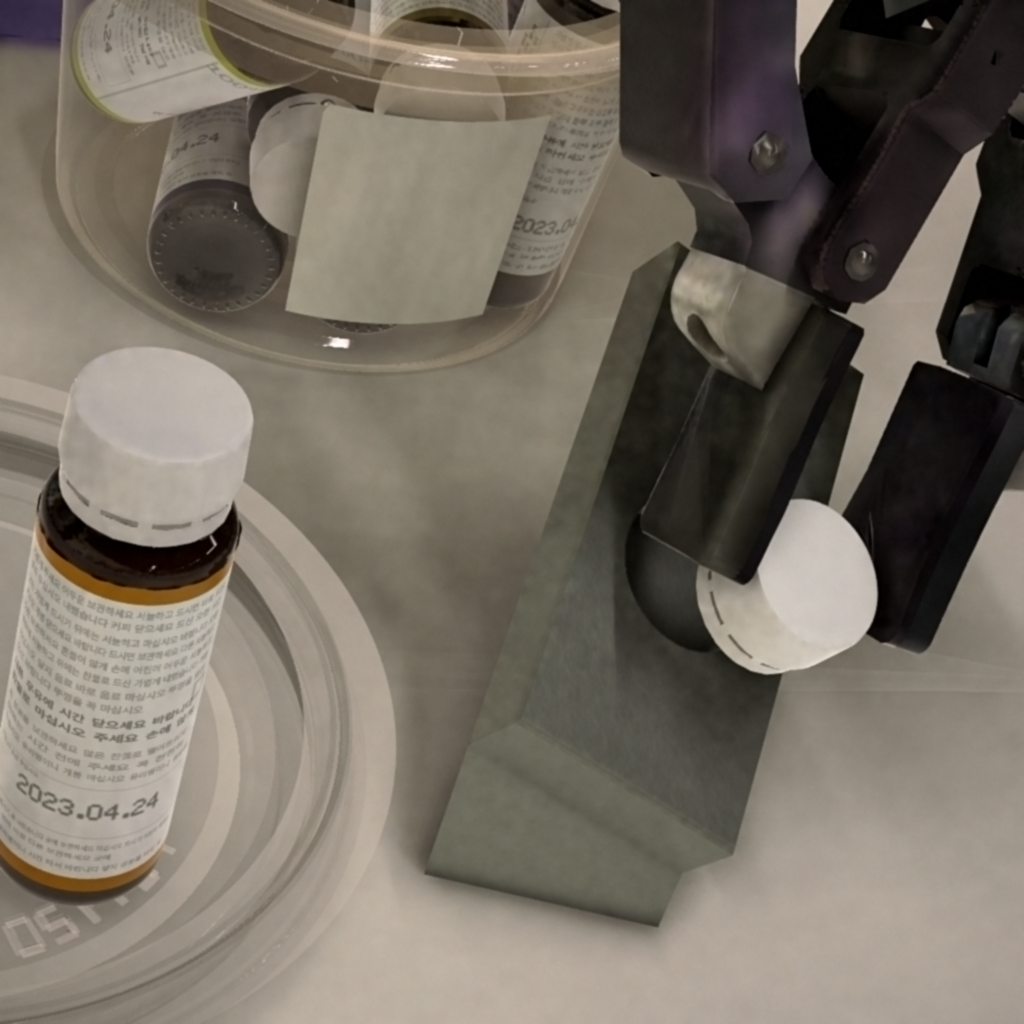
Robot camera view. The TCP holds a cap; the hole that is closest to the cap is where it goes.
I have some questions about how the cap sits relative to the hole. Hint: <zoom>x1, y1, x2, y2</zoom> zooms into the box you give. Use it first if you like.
<zoom>550, 430, 970, 850</zoom>
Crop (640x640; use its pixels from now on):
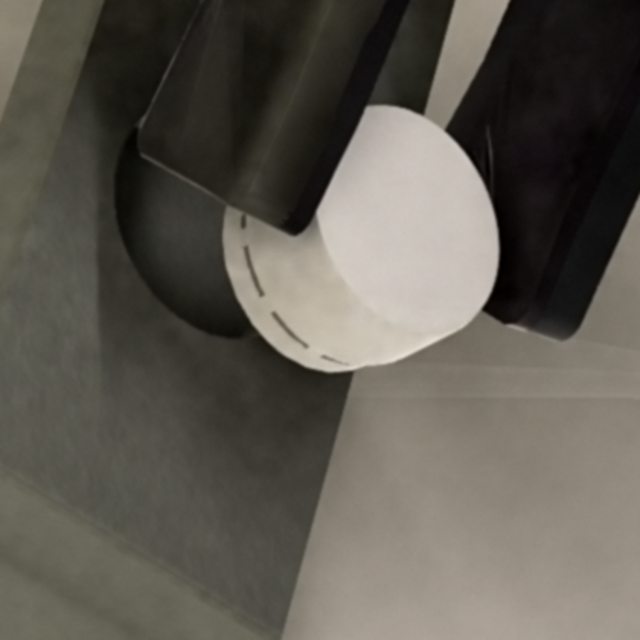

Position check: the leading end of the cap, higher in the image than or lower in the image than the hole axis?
lower

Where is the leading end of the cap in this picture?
[312, 262]

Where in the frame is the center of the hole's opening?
[216, 217]

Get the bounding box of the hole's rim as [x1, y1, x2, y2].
[113, 99, 315, 338]

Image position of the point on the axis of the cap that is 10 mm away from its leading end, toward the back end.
[384, 229]

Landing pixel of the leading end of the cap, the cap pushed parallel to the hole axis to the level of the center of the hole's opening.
[241, 295]

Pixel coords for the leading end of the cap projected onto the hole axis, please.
[286, 182]
